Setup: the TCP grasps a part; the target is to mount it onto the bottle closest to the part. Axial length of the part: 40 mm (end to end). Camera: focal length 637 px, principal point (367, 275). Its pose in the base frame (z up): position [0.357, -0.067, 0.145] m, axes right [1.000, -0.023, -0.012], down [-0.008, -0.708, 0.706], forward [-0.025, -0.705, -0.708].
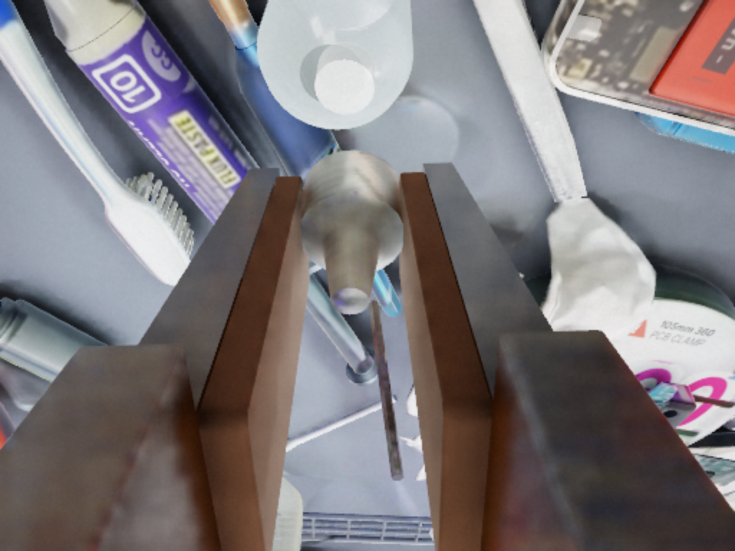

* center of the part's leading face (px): (353, 192)
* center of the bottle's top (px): (344, 87)
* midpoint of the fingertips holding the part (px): (353, 226)
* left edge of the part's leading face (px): (303, 189)
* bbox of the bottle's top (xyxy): [314, 59, 374, 114]
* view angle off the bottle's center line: 28.6°
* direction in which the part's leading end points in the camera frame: [0.00, -0.69, 0.72]
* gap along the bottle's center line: 26.9 mm
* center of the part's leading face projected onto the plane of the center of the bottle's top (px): (357, 90)
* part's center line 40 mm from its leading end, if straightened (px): (339, 476)
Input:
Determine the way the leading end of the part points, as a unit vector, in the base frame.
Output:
[-0.01, -0.02, -1.00]
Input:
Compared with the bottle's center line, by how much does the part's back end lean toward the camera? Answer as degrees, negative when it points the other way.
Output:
1.3
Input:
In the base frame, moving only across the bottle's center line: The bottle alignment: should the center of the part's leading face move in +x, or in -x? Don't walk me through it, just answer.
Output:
-x
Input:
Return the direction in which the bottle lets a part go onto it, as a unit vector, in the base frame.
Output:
[0.00, 0.00, -1.00]
